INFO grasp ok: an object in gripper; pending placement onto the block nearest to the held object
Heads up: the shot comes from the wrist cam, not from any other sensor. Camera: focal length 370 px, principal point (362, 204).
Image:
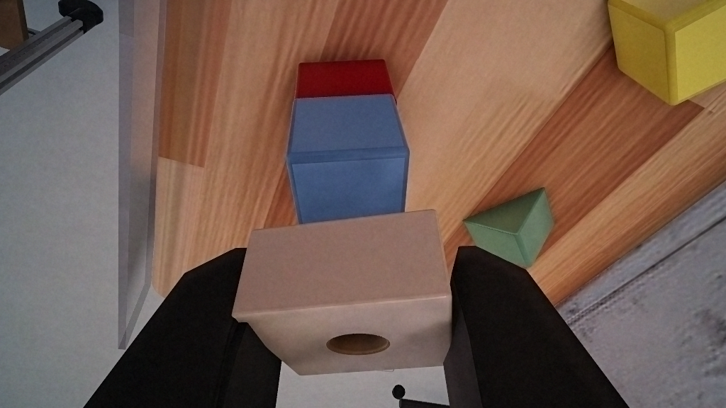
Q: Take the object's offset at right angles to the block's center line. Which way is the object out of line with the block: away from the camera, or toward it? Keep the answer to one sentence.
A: It is out of line toward the camera.

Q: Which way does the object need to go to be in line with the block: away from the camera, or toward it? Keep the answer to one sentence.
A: It needs to go away from the camera.

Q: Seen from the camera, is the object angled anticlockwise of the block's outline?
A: Yes

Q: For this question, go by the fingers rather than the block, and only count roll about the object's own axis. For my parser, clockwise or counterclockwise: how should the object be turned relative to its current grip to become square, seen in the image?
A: clockwise

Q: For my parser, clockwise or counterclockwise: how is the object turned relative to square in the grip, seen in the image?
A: counterclockwise

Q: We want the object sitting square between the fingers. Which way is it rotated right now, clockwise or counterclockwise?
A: Right now it's rotated counterclockwise, by 8°.

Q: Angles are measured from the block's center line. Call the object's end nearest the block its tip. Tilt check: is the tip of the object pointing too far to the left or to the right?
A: right

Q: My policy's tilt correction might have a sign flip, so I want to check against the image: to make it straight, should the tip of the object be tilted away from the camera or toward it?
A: The tip should be tilted away from the camera.

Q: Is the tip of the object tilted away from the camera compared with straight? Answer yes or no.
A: no

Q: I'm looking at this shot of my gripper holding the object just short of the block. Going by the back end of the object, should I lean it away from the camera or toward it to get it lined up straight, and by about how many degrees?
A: Toward the camera, 8°
